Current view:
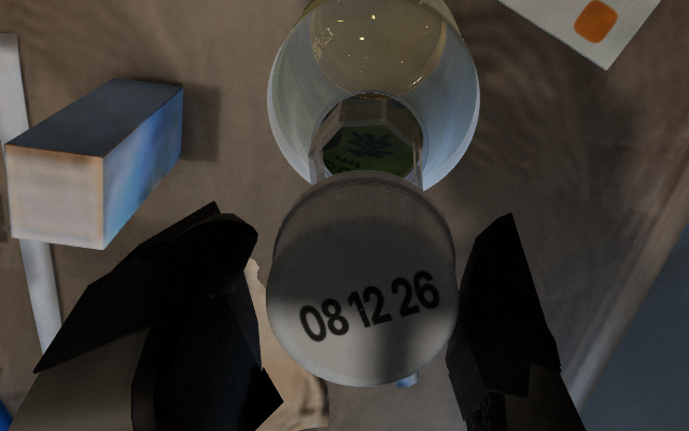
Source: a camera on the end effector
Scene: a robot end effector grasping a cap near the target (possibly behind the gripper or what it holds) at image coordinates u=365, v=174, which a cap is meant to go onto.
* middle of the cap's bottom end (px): [364, 252]
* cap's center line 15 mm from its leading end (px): [362, 290]
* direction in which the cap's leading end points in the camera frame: [0.05, -0.37, 0.93]
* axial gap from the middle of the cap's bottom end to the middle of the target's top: 3.05 cm
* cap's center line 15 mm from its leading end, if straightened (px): [362, 295]
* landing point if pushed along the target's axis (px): [368, 187]

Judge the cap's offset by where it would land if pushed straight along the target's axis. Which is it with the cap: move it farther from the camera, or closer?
Move it closer to the camera, 3.1 mm.

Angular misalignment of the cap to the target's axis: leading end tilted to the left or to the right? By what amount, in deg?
0 degrees

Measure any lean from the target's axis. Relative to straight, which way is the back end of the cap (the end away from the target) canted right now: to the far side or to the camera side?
Camera side

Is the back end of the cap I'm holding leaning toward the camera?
Yes.
